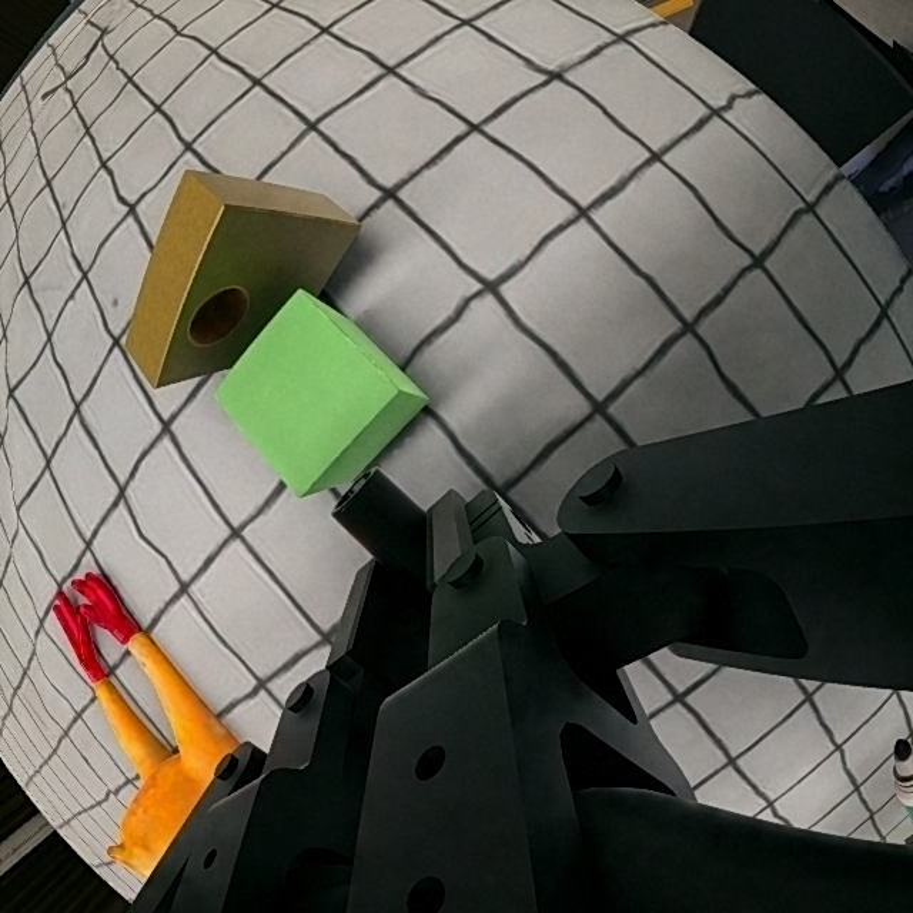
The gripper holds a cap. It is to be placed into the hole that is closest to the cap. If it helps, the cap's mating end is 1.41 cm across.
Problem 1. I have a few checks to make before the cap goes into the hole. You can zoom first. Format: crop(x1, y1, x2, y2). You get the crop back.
crop(110, 240, 510, 640)
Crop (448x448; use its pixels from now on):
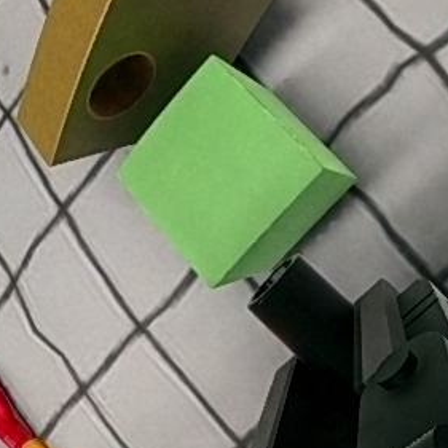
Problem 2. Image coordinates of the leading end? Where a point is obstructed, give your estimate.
x=271, y=279
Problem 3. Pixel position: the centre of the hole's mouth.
x=122, y=86
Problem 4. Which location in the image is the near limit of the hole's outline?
x=107, y=68
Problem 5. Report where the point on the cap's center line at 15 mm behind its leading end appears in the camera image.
x=330, y=335
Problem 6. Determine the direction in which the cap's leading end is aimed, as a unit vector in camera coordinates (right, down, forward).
[-0.67, -0.70, -0.23]
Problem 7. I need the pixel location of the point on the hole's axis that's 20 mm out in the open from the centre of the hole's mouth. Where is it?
x=174, y=145
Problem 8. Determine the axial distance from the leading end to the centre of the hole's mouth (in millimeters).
54.4 mm
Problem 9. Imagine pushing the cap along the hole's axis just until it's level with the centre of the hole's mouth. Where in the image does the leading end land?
x=101, y=89
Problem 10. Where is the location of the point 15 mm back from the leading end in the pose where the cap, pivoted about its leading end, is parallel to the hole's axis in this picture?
x=331, y=339
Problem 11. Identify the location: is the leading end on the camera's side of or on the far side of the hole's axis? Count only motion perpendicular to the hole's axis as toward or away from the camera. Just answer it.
Camera's side
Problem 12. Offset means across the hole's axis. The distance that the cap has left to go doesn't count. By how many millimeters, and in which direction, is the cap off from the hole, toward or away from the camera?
4.5 mm toward the camera
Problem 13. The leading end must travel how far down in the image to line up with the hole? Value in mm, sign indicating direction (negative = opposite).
-3.9
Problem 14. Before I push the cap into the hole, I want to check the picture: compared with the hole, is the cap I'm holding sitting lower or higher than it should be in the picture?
lower
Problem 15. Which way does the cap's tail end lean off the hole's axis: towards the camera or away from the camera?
Away
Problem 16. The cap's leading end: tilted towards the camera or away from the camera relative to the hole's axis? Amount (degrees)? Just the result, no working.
Towards, 15.4 deg
